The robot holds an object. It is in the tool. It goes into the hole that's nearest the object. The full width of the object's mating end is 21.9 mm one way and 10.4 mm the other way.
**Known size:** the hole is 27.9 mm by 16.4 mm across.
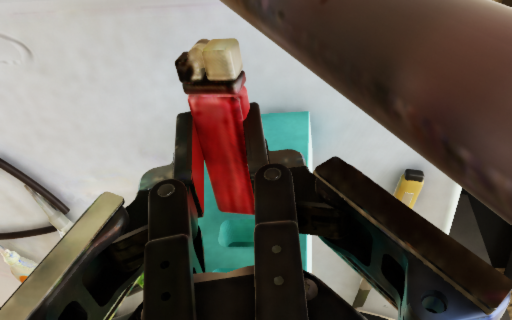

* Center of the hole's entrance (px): (248, 232)
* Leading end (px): (242, 208)
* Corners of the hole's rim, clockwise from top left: (221, 219), (280, 218), (278, 246), (216, 247)
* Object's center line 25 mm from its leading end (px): (232, 164)
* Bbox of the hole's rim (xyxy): [216, 218, 280, 247]
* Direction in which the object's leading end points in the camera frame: [0.16, 0.80, 0.58]
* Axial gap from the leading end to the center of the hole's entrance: 11.5 mm
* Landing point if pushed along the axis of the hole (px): (246, 226)
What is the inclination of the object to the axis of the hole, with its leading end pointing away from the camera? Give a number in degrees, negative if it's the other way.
-4
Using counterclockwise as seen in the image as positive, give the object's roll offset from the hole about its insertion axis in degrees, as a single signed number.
-10
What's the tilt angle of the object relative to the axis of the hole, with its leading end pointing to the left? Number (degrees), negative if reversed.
-1
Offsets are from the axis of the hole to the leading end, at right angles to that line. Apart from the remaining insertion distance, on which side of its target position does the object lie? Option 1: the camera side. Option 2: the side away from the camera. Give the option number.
2
